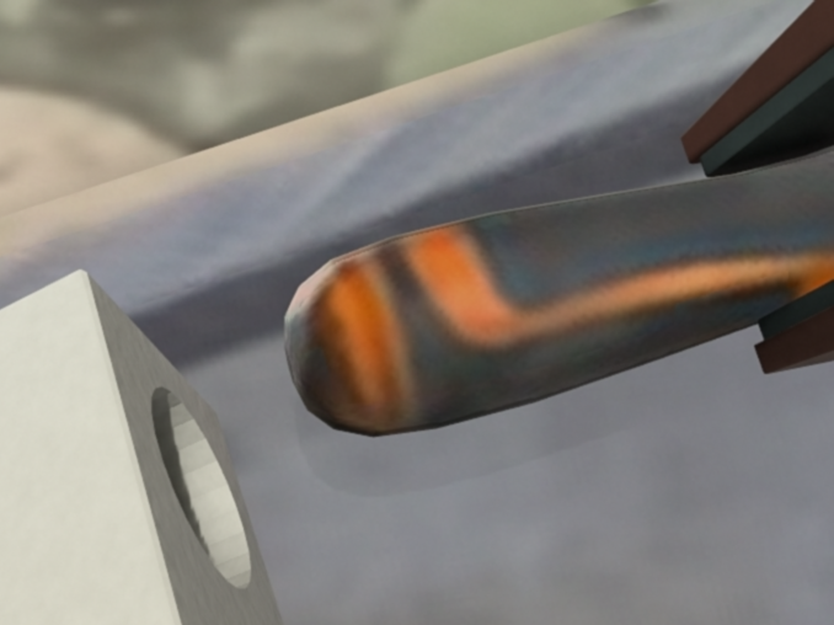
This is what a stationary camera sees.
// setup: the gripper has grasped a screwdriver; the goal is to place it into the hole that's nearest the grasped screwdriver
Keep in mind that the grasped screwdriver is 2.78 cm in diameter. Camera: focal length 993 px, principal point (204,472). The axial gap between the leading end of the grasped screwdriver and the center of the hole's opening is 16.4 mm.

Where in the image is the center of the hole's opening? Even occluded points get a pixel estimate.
(203,486)
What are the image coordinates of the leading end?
(289,365)
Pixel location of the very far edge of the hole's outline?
(223,473)
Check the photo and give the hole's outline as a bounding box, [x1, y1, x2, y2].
[151, 386, 250, 588]
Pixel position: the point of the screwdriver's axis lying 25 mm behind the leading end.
(459,321)
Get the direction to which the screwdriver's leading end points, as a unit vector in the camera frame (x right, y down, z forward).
[-0.97, 0.24, 0.04]
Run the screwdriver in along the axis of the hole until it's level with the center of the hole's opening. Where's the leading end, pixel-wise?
(188,411)
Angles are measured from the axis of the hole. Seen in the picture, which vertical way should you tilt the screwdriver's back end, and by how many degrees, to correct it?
Up, 10°
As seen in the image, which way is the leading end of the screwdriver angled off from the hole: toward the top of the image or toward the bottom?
top
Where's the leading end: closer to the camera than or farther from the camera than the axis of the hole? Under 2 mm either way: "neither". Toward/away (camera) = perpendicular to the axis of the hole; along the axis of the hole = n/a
farther
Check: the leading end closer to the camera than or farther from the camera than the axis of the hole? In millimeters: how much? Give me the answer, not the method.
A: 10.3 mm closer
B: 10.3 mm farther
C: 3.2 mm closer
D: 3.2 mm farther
B
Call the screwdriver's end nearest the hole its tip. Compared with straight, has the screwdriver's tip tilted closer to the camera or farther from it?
Closer to the camera.
